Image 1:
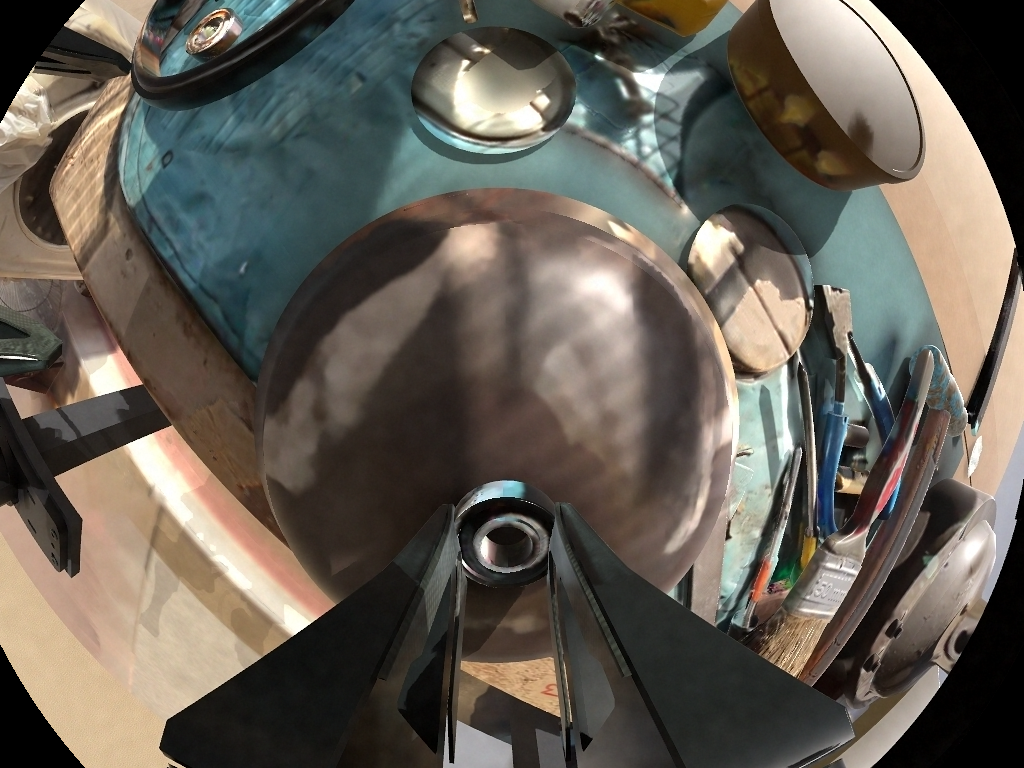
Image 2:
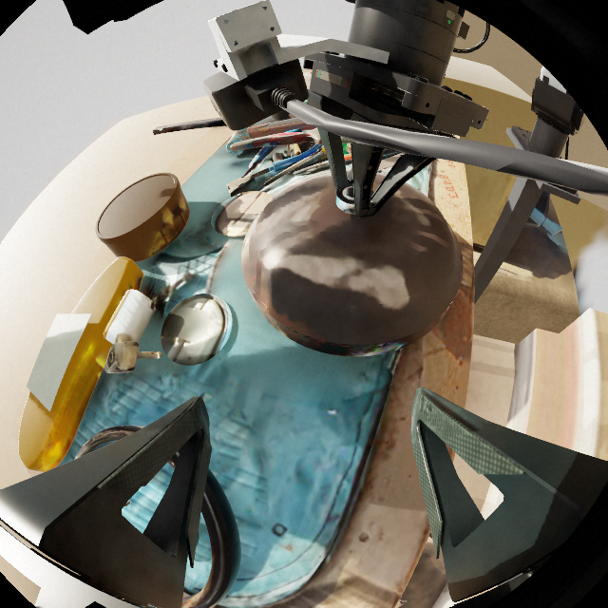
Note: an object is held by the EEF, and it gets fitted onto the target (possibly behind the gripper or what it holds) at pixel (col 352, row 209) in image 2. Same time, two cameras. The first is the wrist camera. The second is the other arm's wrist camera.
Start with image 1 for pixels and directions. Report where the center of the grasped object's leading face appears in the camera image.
[506, 526]

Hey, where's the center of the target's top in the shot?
[507, 511]

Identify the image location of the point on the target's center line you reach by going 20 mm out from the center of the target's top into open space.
[510, 552]

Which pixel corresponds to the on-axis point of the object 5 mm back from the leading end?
[506, 537]

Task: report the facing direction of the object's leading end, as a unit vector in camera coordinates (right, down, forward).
[-0.03, -0.23, 0.97]

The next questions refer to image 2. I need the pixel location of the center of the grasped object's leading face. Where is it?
[354, 202]

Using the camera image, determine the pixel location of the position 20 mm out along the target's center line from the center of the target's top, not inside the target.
[353, 188]

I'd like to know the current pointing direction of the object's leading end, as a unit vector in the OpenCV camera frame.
[0.05, 0.53, 0.85]

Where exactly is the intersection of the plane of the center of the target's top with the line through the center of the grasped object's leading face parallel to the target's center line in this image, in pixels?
[354, 209]

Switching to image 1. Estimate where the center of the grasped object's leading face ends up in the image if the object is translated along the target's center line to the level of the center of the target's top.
[505, 515]

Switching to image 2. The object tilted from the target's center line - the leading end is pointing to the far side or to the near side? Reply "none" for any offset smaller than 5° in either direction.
none
